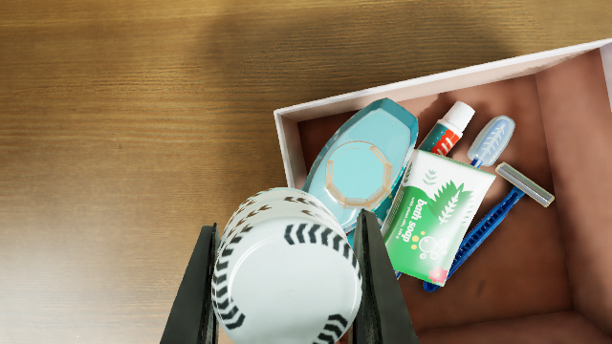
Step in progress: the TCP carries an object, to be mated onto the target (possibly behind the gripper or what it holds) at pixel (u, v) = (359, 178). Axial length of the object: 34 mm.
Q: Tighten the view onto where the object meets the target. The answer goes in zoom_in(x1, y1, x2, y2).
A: zoom_in(170, 24, 490, 344)
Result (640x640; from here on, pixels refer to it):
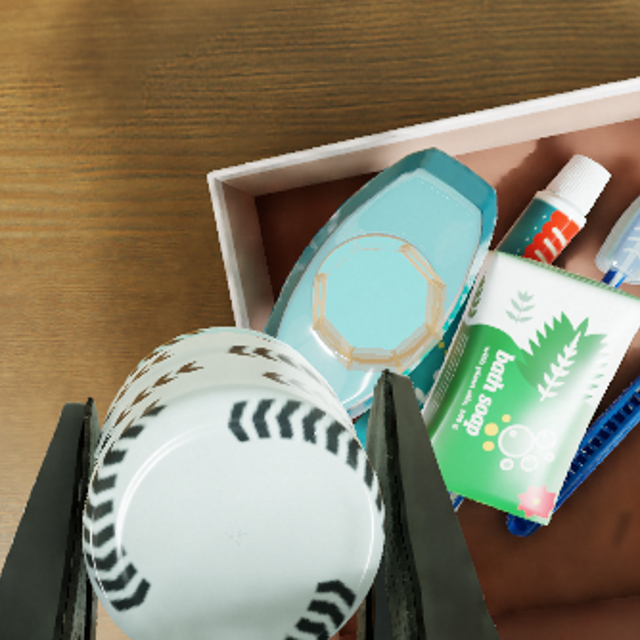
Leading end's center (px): (224, 438)
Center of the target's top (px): (378, 308)
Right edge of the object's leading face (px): (337, 434)
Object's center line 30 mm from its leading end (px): (234, 523)
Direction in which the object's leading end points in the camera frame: [-0.10, -0.12, 0.99]
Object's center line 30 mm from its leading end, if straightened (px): (176, 507)
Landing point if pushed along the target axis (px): (260, 385)
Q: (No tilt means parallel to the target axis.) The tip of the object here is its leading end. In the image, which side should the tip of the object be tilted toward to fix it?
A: Right
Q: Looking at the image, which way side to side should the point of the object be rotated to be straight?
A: Right
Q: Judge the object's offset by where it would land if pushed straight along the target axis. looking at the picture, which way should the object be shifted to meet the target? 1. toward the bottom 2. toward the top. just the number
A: 2
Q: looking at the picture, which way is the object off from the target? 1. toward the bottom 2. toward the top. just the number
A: 1
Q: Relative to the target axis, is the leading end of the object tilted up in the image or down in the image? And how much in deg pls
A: Up, 3°
